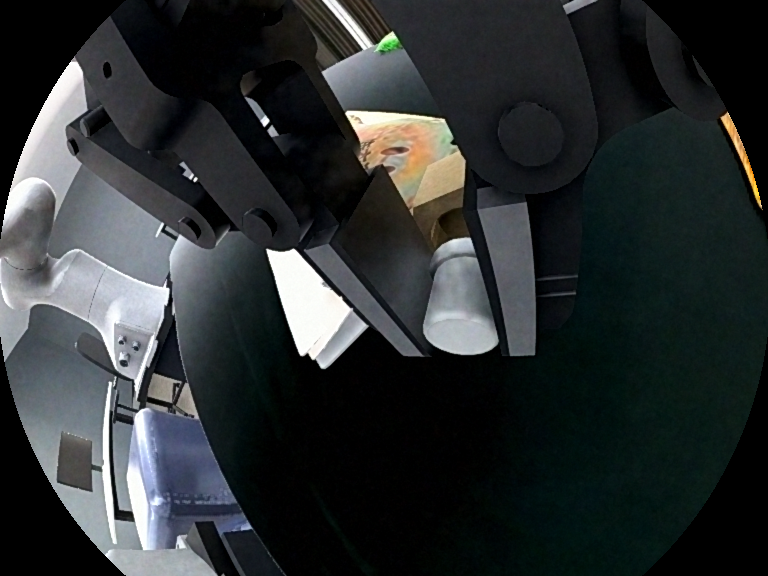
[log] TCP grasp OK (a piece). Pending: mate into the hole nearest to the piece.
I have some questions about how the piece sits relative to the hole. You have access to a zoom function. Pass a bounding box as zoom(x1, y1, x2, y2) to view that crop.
zoom(350, 160, 590, 400)
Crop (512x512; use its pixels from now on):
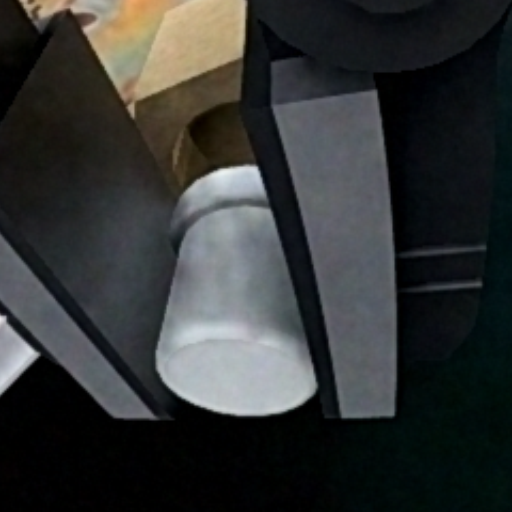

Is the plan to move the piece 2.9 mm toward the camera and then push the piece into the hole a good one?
No. That move goes the wrong way. Shift the piece 2.9 mm away from the camera. Then slide it straight in.

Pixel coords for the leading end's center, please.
(255, 229)

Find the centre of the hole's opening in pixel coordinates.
(256, 170)

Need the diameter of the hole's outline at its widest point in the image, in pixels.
169

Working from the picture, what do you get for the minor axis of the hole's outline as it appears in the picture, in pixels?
128

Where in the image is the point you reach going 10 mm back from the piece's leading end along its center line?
(247, 301)

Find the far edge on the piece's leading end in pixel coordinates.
(247, 282)

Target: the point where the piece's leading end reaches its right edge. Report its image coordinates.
(337, 239)

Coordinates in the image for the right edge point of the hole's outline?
(339, 182)

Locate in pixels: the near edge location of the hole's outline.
(262, 99)

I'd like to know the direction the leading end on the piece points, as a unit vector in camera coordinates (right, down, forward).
[0.28, -0.76, 0.59]

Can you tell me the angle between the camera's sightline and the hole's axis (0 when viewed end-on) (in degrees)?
41

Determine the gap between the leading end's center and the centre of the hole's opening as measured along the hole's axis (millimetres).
13.0

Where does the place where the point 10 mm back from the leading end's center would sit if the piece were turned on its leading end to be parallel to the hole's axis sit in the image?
(245, 303)

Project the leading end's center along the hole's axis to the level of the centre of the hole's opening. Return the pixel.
(263, 153)

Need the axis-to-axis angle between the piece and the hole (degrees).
2
